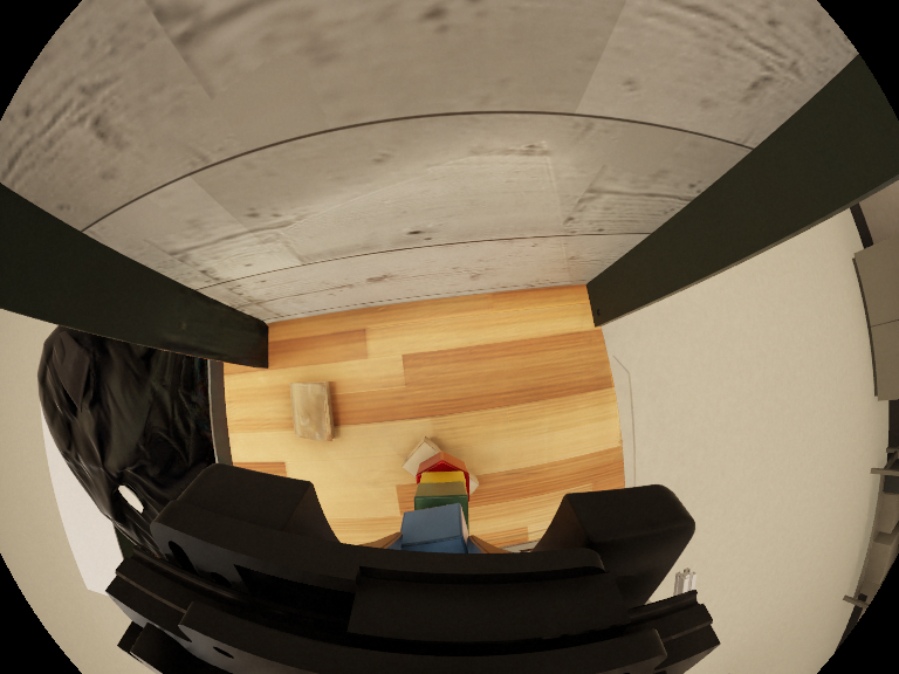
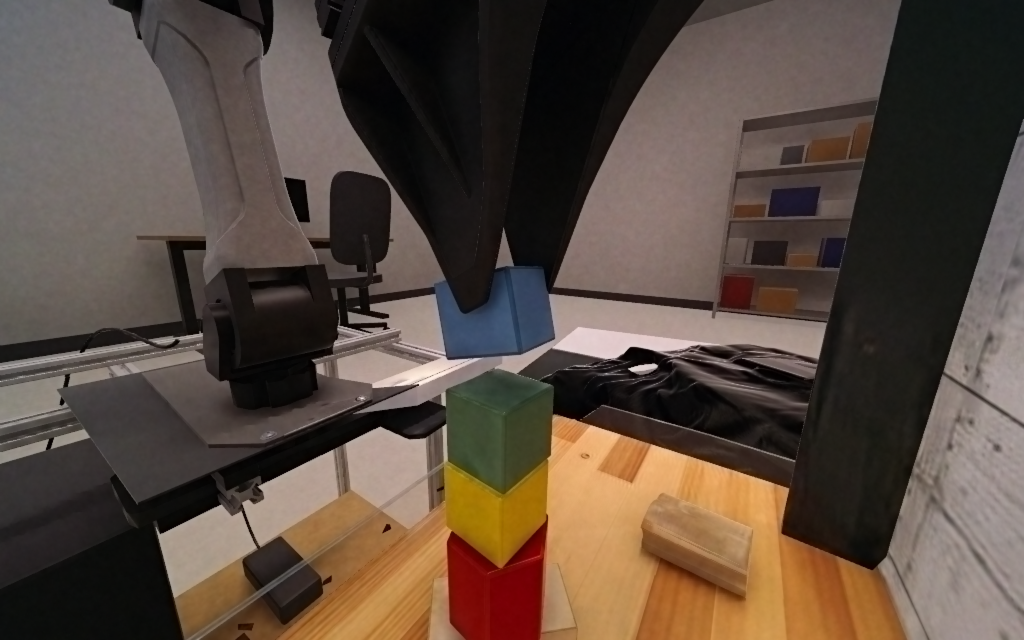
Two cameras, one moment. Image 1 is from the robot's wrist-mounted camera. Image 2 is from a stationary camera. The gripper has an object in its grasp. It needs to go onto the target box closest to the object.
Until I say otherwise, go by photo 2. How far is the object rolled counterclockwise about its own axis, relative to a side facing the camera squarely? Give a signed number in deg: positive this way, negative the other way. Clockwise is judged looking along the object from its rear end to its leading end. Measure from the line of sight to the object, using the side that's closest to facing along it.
-32

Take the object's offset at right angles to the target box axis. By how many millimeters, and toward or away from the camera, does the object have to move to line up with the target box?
1.5 mm toward the camera.

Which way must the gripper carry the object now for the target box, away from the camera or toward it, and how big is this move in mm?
Toward the camera, 1.5 mm.

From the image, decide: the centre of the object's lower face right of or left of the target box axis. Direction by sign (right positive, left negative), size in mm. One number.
0.7

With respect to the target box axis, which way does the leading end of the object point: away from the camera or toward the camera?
Toward

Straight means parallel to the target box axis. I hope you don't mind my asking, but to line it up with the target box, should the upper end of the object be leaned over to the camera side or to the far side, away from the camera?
Camera side

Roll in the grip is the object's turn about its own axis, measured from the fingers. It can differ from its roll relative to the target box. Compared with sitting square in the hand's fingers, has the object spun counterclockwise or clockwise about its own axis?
Counterclockwise

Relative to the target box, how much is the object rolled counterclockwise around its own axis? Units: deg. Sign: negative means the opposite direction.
11

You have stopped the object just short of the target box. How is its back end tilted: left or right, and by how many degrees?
Left, 10°
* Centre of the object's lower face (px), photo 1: (438, 530)
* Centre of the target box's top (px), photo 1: (441, 520)
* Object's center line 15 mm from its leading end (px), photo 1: (438, 549)
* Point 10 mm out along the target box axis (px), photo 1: (441, 527)
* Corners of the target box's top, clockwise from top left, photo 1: (413, 496), (468, 495), (469, 541), (416, 543)
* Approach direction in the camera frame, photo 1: [-0.03, 0.15, 0.99]
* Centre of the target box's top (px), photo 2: (500, 386)
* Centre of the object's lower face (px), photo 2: (503, 349)
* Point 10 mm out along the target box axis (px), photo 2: (501, 360)
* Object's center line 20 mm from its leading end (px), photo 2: (494, 295)
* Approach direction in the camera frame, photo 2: [-0.01, 0.97, 0.22]
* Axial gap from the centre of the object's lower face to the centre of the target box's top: 13.7 mm
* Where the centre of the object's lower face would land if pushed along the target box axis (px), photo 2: (503, 385)
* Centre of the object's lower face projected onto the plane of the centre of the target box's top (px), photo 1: (438, 520)

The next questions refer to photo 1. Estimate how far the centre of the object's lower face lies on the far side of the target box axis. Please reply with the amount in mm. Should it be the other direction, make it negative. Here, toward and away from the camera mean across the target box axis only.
0.5

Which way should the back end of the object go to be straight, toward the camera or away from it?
Toward the camera, by 14°.

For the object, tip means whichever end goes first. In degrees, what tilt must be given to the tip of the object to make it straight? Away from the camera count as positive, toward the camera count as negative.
+14°
